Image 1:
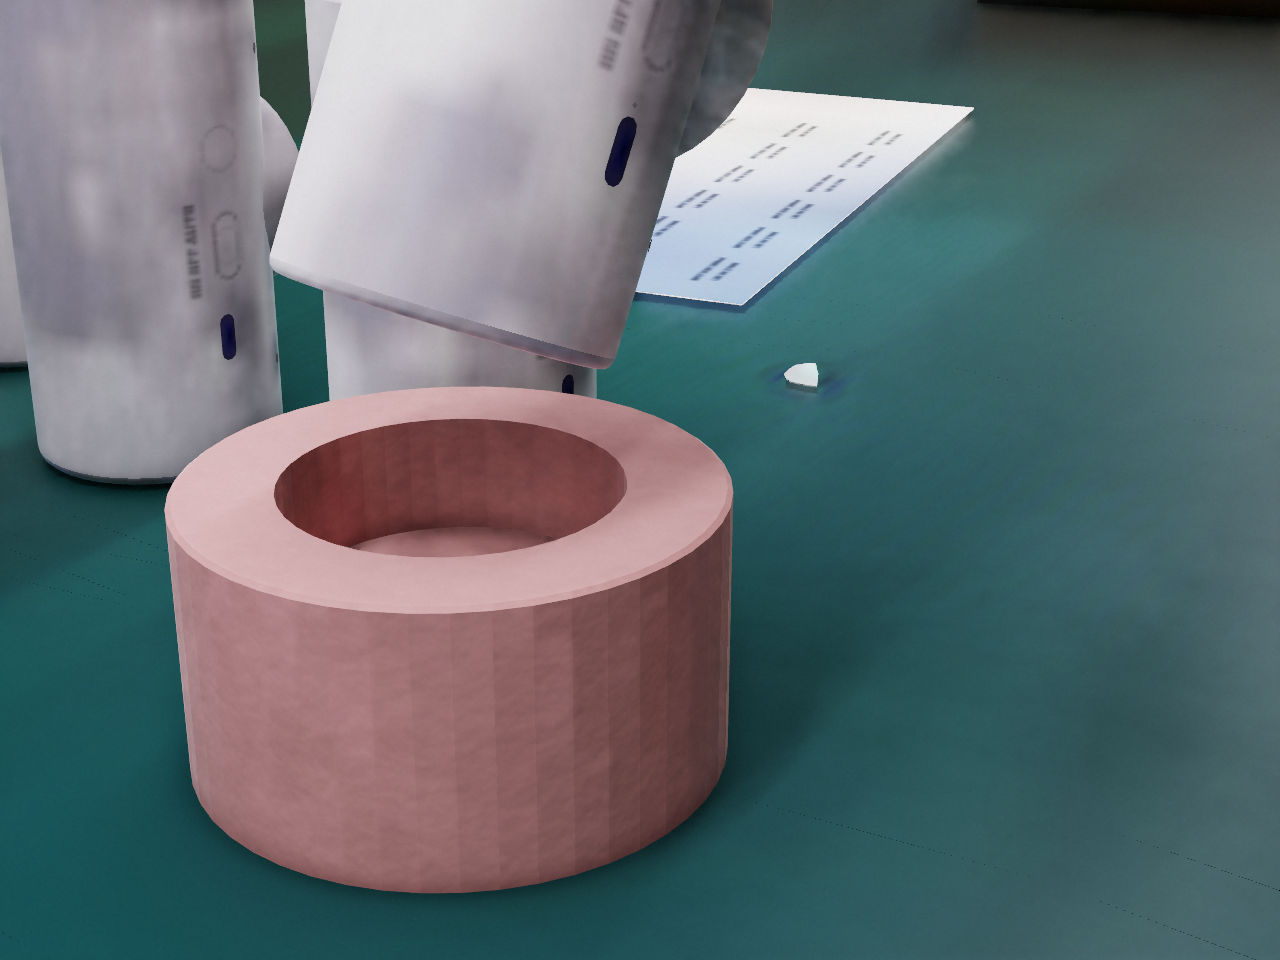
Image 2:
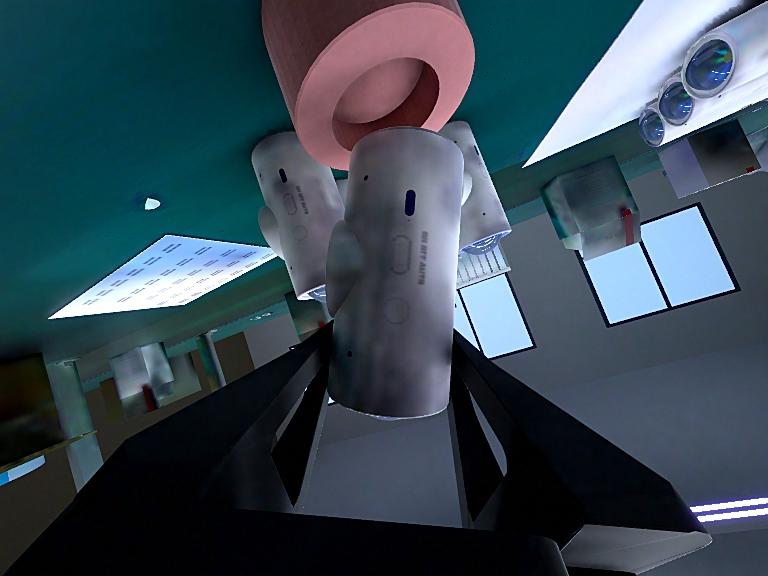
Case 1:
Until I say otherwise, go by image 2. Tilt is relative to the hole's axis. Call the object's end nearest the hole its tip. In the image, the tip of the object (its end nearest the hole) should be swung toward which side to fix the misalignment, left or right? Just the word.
left

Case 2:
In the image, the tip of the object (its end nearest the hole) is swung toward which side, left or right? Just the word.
right

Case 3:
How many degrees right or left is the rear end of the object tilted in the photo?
24° left.

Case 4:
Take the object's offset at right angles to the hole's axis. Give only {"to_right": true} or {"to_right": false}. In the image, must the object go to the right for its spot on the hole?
{"to_right": false}

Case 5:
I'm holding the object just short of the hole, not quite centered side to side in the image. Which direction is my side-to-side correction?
Leftward.
